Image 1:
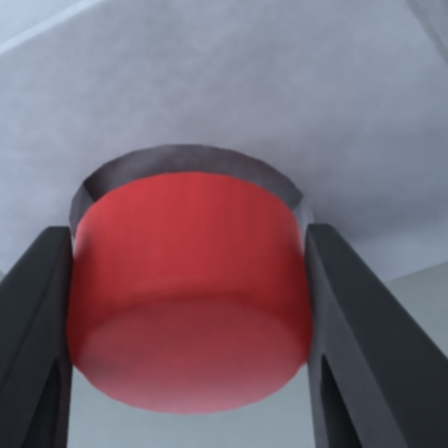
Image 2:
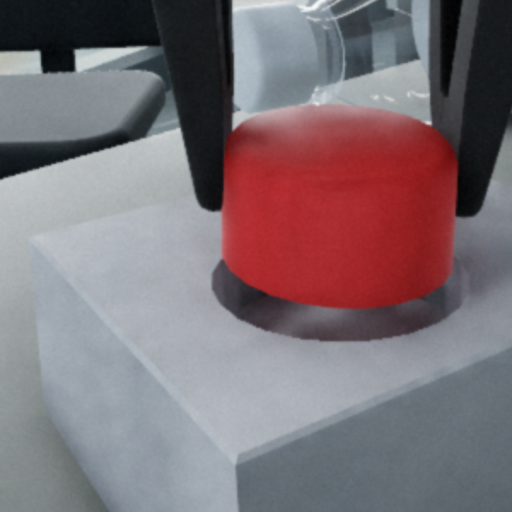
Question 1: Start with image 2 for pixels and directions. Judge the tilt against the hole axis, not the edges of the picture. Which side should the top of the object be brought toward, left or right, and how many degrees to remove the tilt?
Left, 4°
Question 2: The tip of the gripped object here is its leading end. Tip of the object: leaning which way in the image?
Left
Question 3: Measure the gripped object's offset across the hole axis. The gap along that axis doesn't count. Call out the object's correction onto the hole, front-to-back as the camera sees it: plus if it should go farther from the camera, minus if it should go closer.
-0.6 mm
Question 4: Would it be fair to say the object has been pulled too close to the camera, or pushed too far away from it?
pushed
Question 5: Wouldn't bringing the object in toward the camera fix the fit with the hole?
Yes
